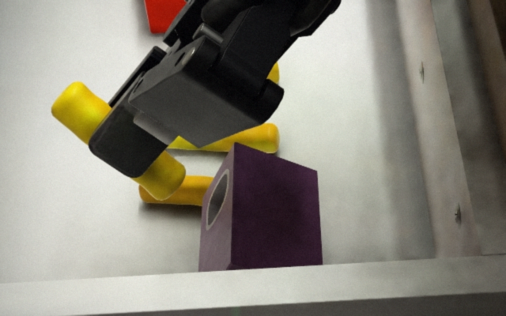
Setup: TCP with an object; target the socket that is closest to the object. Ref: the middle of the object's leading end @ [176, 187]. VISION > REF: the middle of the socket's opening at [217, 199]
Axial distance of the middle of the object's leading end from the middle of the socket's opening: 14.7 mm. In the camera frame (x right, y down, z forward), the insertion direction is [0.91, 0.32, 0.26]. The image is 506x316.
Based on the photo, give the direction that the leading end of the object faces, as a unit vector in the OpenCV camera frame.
[0.74, 0.62, 0.27]
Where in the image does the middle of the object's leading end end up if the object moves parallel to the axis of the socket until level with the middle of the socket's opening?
[214, 200]
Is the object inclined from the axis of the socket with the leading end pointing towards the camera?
no
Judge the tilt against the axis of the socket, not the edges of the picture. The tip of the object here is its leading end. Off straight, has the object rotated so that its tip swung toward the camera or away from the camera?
Away from the camera
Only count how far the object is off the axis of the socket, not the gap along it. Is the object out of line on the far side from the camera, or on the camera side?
On the far side from the camera, 4 mm.
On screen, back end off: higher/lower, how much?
Higher, 20°
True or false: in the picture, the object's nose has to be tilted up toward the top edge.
True
